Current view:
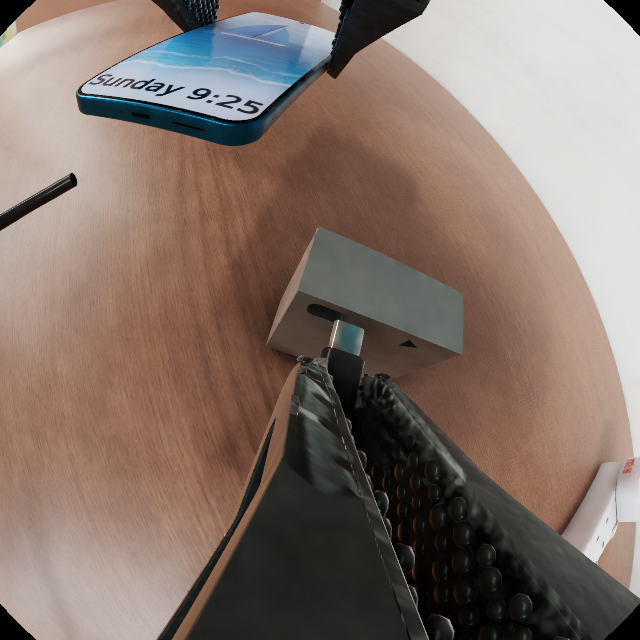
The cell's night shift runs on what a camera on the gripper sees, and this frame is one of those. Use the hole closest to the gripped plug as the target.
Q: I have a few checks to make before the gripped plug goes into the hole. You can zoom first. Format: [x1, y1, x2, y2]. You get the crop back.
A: [270, 240, 450, 420]
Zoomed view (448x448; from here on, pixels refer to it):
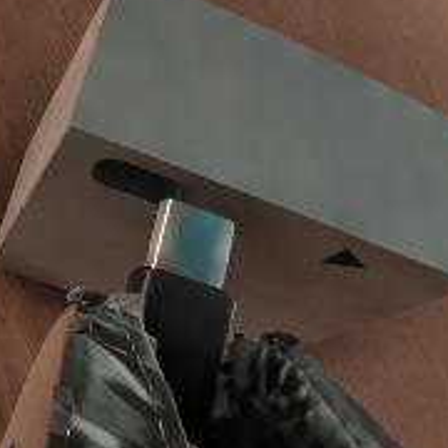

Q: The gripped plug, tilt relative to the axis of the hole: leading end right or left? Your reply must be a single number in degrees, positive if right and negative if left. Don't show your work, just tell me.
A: 0.4

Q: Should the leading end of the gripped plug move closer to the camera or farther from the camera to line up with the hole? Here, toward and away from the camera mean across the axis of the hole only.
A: farther

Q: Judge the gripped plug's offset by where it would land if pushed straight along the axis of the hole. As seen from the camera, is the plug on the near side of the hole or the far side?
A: near

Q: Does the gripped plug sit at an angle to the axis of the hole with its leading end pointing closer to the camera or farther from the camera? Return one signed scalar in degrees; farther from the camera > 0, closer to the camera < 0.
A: -2.4

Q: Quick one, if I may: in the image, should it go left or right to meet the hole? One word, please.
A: left

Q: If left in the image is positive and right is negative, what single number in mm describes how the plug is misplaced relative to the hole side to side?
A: -6.3 mm

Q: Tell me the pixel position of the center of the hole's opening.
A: (143, 184)

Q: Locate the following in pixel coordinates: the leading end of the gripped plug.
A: (198, 212)

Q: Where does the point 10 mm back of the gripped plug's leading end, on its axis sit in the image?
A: (177, 304)

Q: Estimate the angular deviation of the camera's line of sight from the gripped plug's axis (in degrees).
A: 67.2

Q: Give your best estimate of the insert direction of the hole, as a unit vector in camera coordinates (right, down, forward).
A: [0.23, -0.88, 0.42]

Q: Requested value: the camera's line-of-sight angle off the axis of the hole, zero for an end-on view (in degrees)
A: 63.7

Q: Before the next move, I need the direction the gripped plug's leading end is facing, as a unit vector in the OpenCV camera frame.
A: [0.24, -0.89, 0.38]

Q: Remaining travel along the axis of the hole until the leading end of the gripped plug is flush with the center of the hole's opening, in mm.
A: 3.4 mm

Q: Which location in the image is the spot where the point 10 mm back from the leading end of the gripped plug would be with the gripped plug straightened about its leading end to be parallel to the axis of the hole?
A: (178, 303)

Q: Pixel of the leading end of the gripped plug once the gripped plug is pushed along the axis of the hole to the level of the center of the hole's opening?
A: (204, 184)

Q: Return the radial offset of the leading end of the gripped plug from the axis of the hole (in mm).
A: 7.2
